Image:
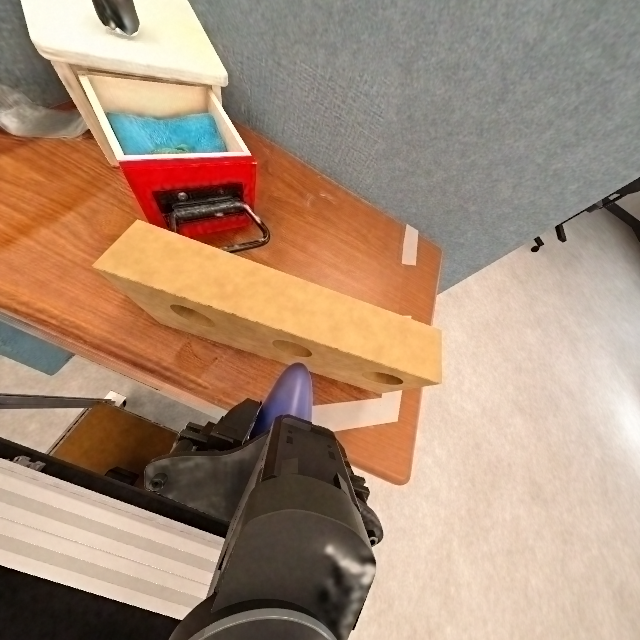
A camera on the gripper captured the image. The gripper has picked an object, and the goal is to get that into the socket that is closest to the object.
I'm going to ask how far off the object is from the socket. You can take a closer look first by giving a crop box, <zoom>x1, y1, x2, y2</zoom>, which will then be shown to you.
<zoom>220, 280, 350, 410</zoom>
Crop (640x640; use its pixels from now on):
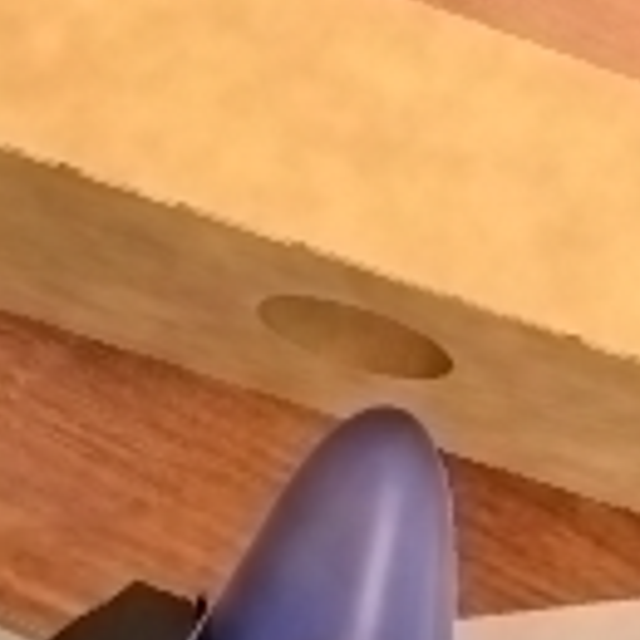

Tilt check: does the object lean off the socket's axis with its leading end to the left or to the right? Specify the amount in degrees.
Left, 1°

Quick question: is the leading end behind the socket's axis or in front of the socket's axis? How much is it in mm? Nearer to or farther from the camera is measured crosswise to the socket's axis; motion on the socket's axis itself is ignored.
Can't tell exactly from this view: somewhere between 8.0 mm in front and 4.0 mm behind. I'd look again from closer, or from another side.

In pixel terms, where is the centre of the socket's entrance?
(354, 340)

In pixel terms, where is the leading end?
(396, 408)

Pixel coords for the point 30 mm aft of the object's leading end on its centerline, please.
(340, 604)

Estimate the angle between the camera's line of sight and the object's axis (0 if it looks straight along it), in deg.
75°

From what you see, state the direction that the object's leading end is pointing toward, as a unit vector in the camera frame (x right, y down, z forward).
[0.23, -0.85, 0.47]

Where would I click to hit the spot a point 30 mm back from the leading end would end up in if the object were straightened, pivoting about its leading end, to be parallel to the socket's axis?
(336, 603)

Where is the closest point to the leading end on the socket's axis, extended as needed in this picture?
(336, 392)

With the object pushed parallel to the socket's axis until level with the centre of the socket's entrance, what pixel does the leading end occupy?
(413, 354)
